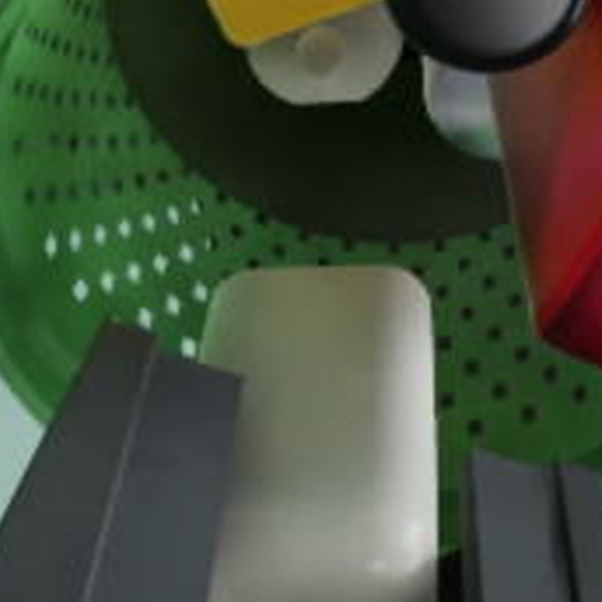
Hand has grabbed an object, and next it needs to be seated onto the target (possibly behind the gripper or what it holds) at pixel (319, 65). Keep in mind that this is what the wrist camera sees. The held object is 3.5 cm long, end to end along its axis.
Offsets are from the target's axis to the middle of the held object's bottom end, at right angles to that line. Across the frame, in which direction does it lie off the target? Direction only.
right
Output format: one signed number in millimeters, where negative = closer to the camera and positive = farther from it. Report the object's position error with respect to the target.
6
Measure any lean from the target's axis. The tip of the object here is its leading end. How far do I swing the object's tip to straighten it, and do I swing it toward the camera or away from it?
4°, toward the camera
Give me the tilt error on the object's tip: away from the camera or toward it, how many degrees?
Away from the camera, 4°
